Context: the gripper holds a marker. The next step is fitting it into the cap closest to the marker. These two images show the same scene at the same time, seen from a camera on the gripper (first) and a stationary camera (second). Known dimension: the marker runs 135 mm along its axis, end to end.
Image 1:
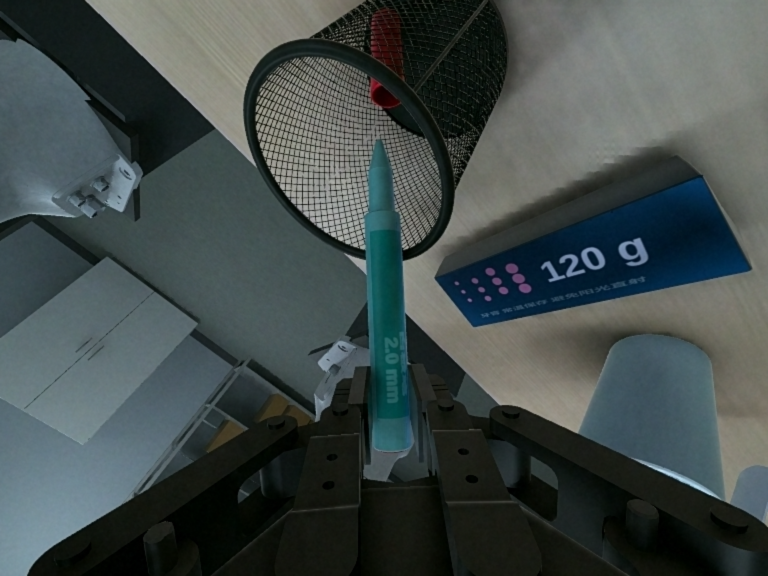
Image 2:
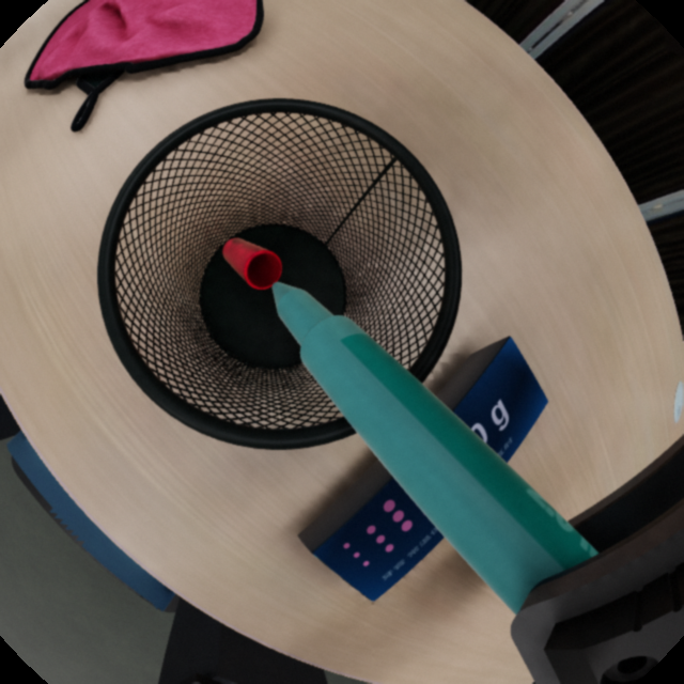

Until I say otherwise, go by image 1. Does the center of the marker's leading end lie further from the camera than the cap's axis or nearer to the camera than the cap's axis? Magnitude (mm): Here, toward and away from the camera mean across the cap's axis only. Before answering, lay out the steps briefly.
Image 1: leading end at (378, 141), cap at (387, 95)
Image 2: leading end at (276, 285), cap at (263, 270)
Let g be the gap along the axis, d the offset away from image 1's camera, and s the offset to the right in image 1
s ≈ -4.8 mm
In image 1 it looks 18.0 mm out along the axis: 0.75 g + 0.66 d + 0.01 s = 18.0
In image 2 it looks 1.8 mm across the axis (down is positive): 0.95 d - 0.32 s = 1.8
Solving: g = 23.8 mm, d = 0.3 mm
So: 0.3 mm further
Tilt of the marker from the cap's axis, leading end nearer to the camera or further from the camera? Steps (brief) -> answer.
If it were straight, the marker would be seen about 55° from end-on
It's seen about 61° from end-on
Its tail end leans 61 - 55 = 6° further from the camera, so its leading end points nearer to the camera
So: Nearer
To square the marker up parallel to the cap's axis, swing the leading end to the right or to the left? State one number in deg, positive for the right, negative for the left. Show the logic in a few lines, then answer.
Leading end at (378, 141)
50 mm back along its center line: (383, 248)
If it were straight, that would be at (381, 244)
The difference has a component of 1.9 px to the right
At about 2.3 px/mm, that's 1.9 / 2.3 = 0.8 mm
Its tail end leans asin(0.8 / 50) = 1° that way, so its leading end points to the left
So: 1
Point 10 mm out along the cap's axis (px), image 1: (388, 114)
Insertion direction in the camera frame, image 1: [-0.03, -0.97, 0.22]
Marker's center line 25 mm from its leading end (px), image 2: (310, 322)
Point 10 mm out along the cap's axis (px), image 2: (273, 277)
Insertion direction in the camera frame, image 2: [-0.56, -0.43, 0.71]
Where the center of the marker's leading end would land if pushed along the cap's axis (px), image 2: (253, 268)
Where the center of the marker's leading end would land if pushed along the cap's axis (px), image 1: (377, 96)
